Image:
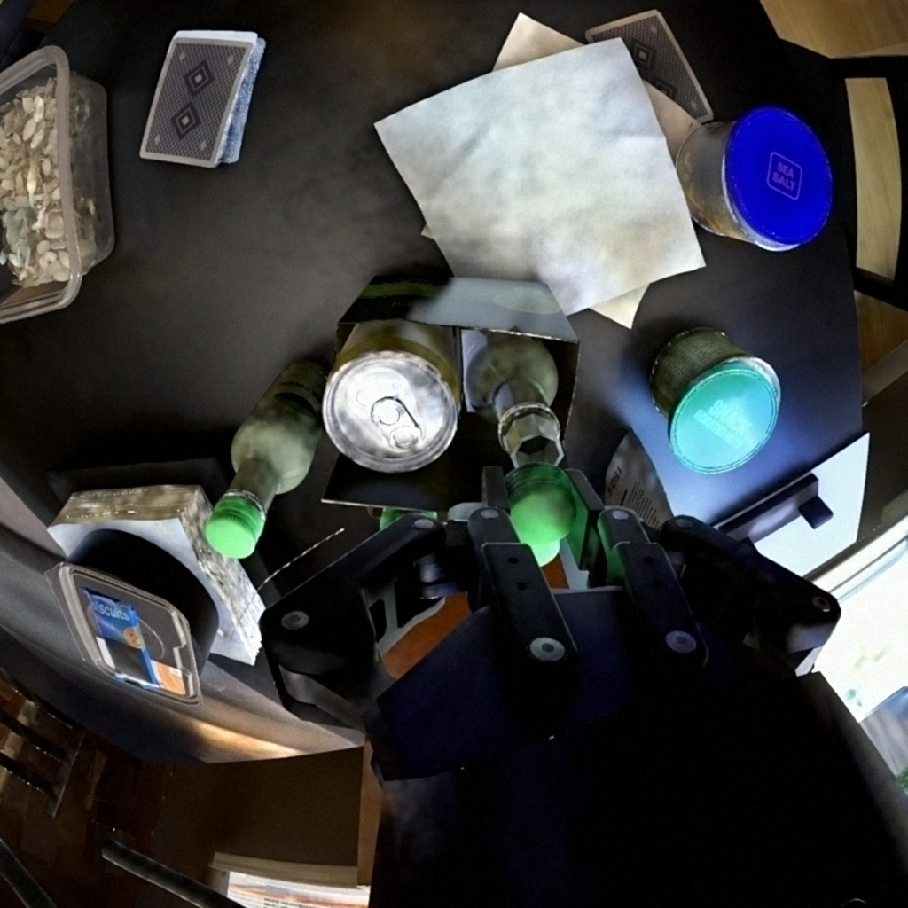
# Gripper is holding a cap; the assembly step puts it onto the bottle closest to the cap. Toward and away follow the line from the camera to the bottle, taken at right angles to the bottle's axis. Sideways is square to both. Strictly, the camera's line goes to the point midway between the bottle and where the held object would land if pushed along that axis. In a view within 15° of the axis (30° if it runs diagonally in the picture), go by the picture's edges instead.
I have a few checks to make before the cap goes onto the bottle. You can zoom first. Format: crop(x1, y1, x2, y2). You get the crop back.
crop(450, 410, 580, 540)
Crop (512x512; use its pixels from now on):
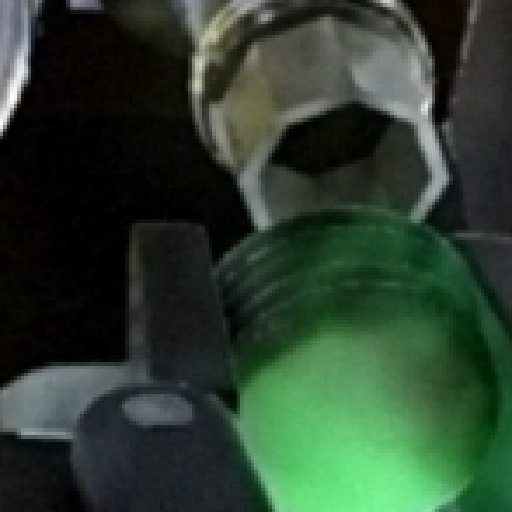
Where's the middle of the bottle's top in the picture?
[344, 181]
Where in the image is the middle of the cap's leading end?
[333, 312]
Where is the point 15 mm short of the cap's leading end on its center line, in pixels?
[354, 420]
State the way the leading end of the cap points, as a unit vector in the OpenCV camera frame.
[0.02, -0.55, 0.84]
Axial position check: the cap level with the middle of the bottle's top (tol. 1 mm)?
no
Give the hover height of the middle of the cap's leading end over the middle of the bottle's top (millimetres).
14 mm
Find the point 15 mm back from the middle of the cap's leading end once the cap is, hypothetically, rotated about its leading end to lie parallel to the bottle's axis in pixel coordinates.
[364, 419]
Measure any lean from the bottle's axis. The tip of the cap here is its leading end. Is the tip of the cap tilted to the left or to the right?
The tip is tilted to the right.
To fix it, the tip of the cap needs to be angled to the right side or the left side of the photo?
It needs to be angled to the left side.
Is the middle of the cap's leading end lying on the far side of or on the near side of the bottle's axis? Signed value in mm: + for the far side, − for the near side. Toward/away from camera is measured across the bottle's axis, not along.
4
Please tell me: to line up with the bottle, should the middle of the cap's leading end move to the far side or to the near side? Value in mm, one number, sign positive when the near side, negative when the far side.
4
